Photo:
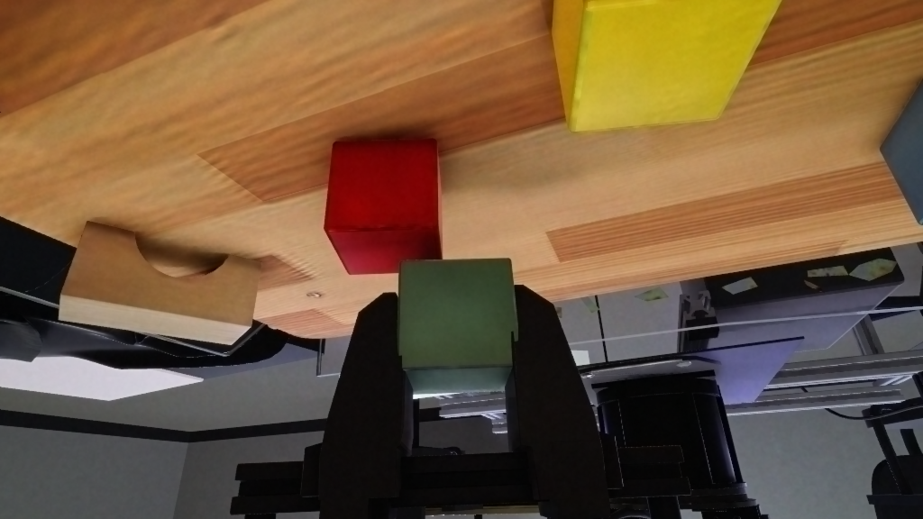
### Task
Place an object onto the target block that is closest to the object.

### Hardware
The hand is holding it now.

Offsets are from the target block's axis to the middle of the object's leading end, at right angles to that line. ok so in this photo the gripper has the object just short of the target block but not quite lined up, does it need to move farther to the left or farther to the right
farther to the left

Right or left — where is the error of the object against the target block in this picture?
Right

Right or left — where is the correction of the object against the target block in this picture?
Left

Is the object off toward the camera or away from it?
away

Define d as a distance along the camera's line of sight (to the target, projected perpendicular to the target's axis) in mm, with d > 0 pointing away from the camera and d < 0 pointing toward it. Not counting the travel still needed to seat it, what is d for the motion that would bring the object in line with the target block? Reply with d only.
-1

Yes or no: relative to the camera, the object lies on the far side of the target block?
Yes

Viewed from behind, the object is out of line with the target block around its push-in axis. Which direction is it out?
Clockwise
